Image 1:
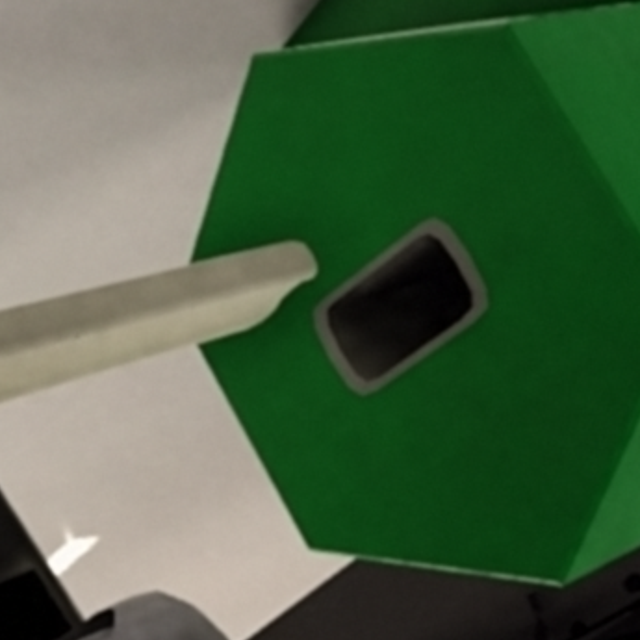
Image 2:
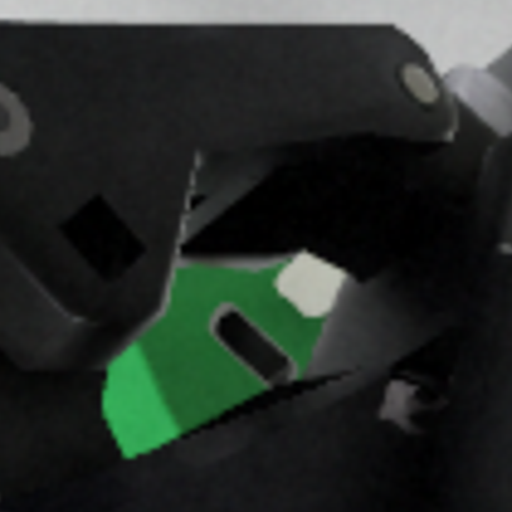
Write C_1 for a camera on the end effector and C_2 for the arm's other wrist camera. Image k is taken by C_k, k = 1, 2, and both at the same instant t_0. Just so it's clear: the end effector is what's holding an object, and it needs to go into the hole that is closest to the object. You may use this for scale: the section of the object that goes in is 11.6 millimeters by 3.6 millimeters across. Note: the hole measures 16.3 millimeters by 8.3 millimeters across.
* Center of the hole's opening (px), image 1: (397, 309)
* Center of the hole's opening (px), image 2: (254, 348)
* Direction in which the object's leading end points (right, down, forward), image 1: [0.71, -0.18, 0.68]
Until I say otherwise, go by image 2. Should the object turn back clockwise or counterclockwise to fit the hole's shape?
clockwise
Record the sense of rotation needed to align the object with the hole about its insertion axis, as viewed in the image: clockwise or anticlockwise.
clockwise
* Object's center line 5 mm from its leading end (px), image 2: (311, 285)
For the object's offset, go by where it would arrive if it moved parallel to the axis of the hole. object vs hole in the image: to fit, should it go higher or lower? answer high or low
low
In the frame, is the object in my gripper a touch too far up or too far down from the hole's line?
up
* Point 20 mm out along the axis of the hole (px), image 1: (253, 353)
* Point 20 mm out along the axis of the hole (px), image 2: (325, 295)
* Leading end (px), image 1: (286, 280)
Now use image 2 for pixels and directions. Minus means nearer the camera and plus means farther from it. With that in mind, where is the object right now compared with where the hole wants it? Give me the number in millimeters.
+5.4 mm
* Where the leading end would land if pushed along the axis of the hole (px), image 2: (260, 323)
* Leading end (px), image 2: (293, 298)
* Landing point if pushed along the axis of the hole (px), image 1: (354, 262)
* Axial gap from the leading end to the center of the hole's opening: 0.0097 m
